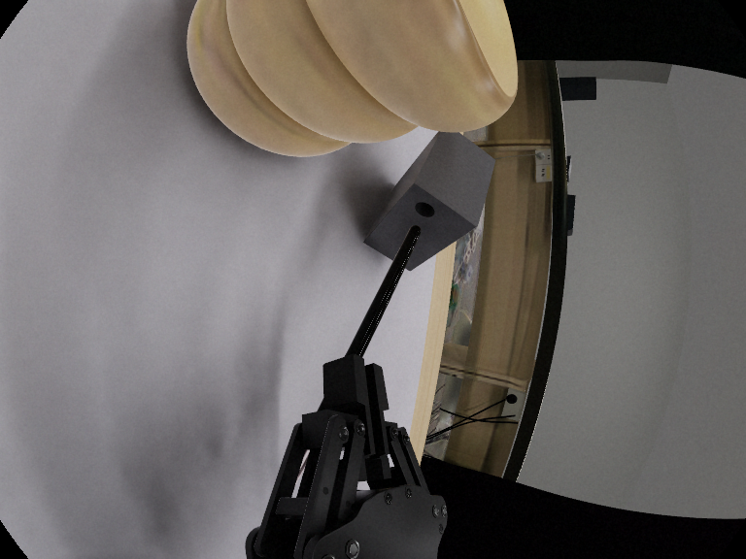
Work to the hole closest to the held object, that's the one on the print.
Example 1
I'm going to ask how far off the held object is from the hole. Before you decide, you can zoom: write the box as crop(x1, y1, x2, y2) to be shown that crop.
crop(360, 170, 460, 270)
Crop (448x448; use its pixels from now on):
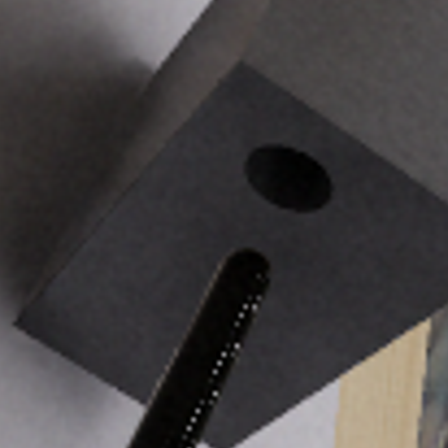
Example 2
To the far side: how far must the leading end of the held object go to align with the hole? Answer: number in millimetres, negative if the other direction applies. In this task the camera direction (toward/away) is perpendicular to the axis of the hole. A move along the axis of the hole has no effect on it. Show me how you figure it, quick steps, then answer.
Leading end at (255, 253), hole at (288, 179)
Gap along the axis ≈ 5.9 mm
Pushed straight in, it lands at (273, 213)
Its miss has a component of 37.0 px to the far side
Scale that way ≈ 5.92 px/mm
Offset = 37.0 / 5.92 = 6.2 mm
Final answer: -6.2
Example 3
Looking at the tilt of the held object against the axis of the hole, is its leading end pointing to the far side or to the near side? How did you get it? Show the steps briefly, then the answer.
Leading end at (255, 253)
10 mm back along its center line: (218, 330)
If it were straight, that would be at (222, 325)
The difference has a component of 7.6 px to the far side
At about 5.36 px/mm, that's 7.6 / 5.36 = 1.4 mm
Its back end leans asin(1.4 / 10) = 8° that way, so its leading end points to the near side
Final answer: near side
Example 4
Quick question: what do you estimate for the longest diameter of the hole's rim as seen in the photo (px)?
93 px
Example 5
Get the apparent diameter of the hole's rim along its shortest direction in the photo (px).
59 px
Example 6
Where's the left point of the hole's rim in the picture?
(245, 159)
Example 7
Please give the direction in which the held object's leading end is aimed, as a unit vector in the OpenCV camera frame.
[0.43, -0.86, 0.27]
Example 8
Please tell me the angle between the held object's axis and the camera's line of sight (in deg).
61 degrees
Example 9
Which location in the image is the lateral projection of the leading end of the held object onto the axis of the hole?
(270, 219)
